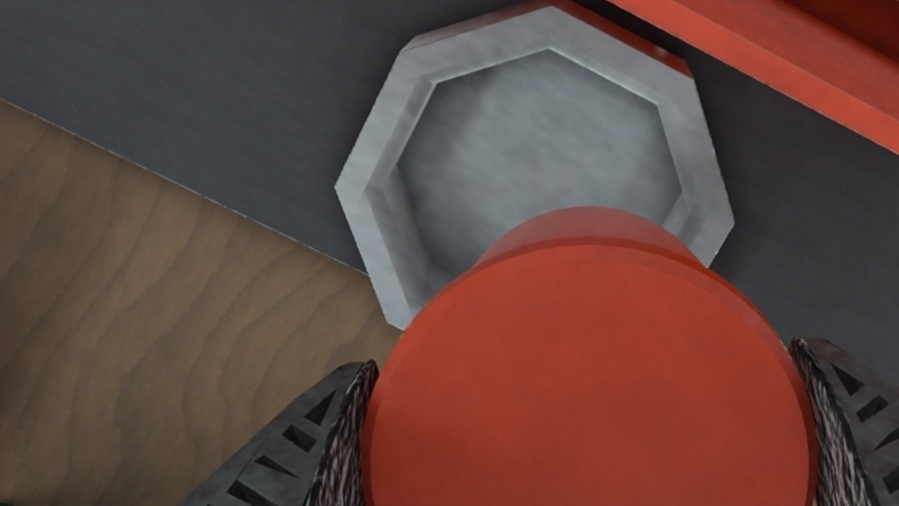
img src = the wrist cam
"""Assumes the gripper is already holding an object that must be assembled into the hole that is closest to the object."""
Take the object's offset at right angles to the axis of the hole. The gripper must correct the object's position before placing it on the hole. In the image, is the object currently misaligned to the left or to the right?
To the right
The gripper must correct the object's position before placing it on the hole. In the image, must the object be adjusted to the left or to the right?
To the left
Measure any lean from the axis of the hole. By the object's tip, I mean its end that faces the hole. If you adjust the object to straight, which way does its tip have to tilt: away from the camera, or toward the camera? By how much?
Toward the camera, 6 degrees
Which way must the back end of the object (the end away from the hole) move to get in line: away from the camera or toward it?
Away from the camera
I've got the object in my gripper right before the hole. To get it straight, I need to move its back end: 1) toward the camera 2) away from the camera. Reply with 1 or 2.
2
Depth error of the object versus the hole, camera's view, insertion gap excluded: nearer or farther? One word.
farther
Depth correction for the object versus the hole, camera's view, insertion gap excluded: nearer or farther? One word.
nearer
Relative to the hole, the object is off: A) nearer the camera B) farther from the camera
B
